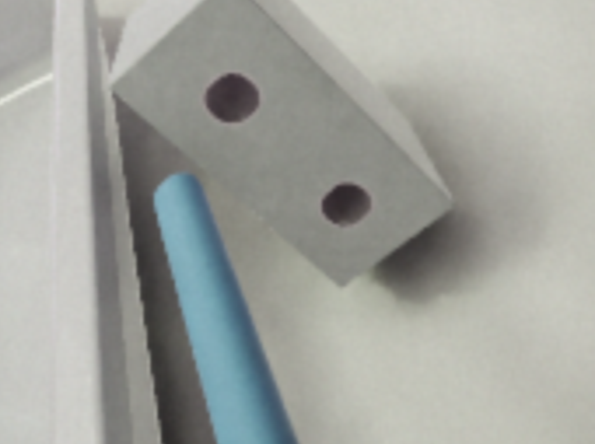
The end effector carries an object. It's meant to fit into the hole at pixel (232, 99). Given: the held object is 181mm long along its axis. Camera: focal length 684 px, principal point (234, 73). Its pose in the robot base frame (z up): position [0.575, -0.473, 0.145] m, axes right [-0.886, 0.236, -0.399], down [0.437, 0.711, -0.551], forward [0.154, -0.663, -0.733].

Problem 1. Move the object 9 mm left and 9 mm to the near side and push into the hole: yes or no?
No. That move goes the wrong way. Swing the object's back end 12 deg left, pivoting on its leading end. Move the object 9 mm right and 9 mm to the near side. Then slide it straight in.

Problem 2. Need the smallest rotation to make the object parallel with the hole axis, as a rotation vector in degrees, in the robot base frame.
[5, 5, -10]

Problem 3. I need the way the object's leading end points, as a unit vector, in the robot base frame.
[0.19, -0.92, -0.34]

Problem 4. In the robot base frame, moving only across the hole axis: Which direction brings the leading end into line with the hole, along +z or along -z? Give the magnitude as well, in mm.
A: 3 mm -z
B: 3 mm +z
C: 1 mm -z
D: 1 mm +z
B
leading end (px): (177, 192)
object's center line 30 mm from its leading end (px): (223, 334)
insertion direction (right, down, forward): [-0.04, -0.41, 0.91]
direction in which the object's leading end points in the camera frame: [-0.25, -0.39, 0.89]
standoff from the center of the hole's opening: 15 mm
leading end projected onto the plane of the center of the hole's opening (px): (180, 143)
